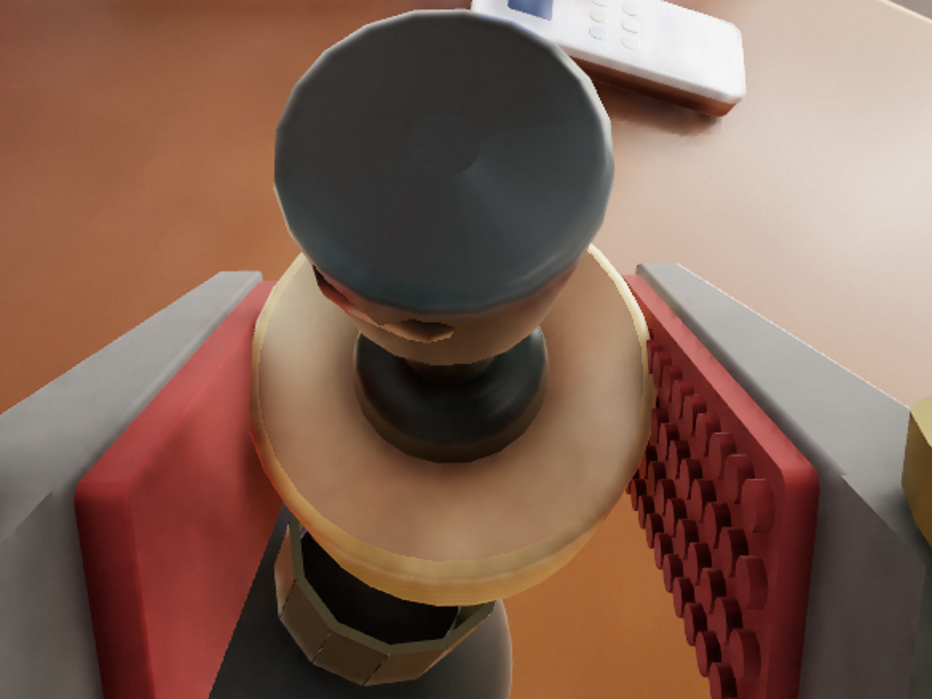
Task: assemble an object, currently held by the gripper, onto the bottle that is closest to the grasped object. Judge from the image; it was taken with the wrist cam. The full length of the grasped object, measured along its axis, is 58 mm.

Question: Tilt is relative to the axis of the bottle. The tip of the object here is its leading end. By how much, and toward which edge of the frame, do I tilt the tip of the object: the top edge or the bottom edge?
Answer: 11° toward the bottom edge
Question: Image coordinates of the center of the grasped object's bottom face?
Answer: (452, 435)
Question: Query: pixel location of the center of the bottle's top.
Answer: (400, 542)
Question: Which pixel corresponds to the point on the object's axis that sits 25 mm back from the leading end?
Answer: (450, 356)
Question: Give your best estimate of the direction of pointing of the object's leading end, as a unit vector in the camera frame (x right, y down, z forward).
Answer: [0.00, 0.32, 0.95]
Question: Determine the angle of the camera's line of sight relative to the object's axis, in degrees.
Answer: 16°
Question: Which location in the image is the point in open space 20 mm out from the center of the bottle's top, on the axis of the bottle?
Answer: (436, 486)
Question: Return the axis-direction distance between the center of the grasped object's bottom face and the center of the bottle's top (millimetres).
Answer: 34.5 mm
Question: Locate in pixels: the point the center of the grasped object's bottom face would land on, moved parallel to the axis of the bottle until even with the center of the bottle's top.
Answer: (388, 542)
